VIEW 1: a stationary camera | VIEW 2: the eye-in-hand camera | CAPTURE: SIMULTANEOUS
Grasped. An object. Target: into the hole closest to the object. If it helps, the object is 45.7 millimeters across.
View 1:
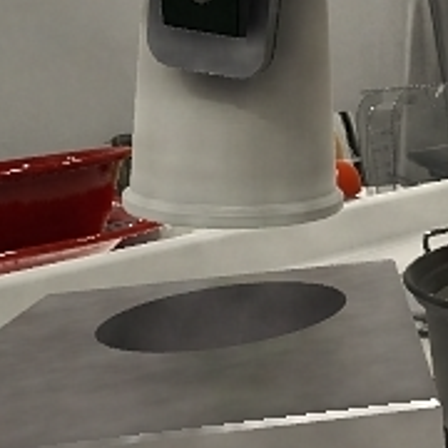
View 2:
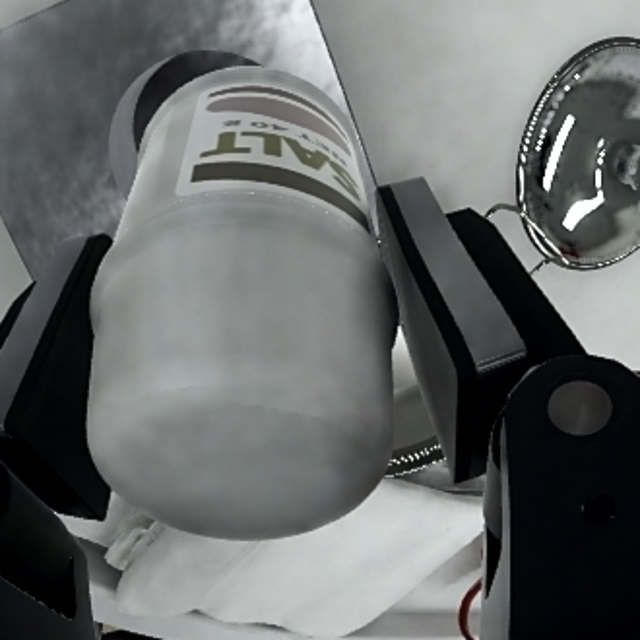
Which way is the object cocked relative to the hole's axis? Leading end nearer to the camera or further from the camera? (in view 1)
further

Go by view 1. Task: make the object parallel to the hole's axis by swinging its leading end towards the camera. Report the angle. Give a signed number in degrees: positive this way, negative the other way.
+5.3

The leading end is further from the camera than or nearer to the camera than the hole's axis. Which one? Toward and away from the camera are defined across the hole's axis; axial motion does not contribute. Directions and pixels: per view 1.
further

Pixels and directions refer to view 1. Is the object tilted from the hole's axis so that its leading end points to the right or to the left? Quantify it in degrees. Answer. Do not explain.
6.3° left

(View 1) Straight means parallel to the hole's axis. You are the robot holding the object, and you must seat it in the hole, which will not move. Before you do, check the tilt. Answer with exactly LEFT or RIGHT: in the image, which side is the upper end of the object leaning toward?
RIGHT
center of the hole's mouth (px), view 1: (224, 312)
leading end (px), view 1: (236, 204)
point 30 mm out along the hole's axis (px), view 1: (208, 166)
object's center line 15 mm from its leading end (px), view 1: (236, 134)
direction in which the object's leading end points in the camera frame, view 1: [-0.05, 0.98, 0.17]
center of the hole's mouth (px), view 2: (208, 152)
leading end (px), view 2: (250, 175)
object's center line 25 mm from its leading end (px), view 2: (245, 239)
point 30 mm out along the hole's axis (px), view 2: (195, 190)
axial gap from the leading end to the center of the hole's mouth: 21 mm
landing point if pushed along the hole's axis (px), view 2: (250, 151)
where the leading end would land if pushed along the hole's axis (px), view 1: (246, 298)

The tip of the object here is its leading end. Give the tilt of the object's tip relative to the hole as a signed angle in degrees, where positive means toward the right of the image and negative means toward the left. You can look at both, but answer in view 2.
+1.6°

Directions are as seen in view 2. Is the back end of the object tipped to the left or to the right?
left
